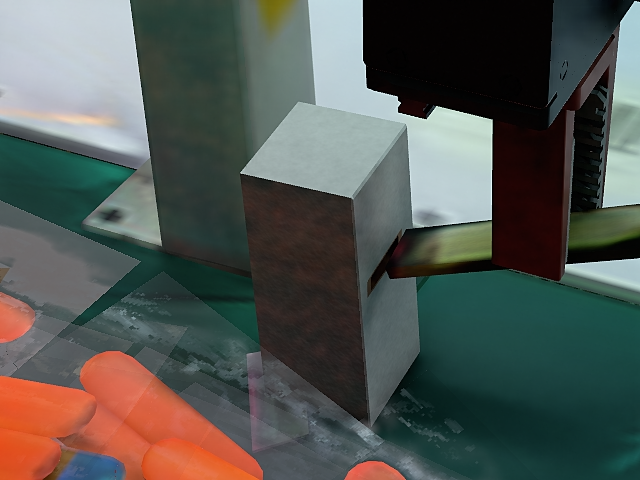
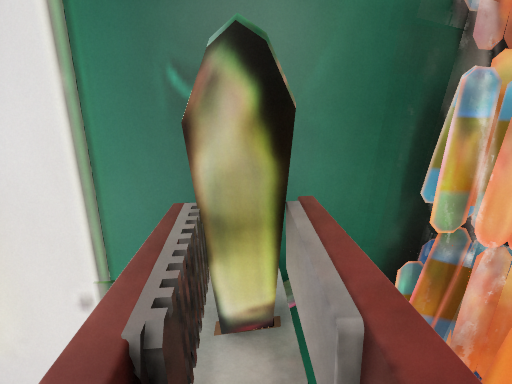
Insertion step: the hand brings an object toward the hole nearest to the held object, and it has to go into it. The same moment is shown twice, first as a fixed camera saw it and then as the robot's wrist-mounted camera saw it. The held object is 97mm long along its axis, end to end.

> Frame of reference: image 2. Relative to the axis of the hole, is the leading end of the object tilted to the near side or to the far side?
far side
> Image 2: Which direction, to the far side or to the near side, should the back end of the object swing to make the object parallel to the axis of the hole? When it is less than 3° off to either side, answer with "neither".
far side
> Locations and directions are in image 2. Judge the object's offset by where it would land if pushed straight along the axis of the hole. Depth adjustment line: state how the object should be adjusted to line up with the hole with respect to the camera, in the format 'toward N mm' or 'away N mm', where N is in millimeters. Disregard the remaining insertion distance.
away 3.9 mm
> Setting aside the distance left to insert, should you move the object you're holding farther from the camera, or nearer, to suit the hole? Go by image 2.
Farther
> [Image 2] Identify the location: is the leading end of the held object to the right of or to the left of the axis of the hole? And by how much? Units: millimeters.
left, 0.2 mm
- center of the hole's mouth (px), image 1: (384, 262)
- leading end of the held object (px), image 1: (396, 254)
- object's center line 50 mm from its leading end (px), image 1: (553, 237)
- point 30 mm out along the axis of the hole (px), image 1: (483, 285)
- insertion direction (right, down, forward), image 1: [-0.90, -0.21, 0.38]
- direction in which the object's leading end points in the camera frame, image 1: [-0.82, 0.09, 0.57]
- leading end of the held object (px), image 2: (247, 325)
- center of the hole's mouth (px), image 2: (248, 325)
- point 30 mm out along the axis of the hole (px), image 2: (244, 254)
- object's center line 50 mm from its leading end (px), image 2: (241, 230)
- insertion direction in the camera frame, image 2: [0.04, 0.93, 0.36]
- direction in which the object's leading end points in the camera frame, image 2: [0.01, 0.74, 0.67]
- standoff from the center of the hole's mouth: 3.7 mm
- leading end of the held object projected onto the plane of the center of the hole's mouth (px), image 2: (248, 333)
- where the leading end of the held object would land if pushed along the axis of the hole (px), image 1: (384, 251)
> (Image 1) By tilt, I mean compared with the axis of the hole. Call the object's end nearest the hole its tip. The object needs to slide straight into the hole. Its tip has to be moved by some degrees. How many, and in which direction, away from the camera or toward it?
14 degrees, toward the camera.
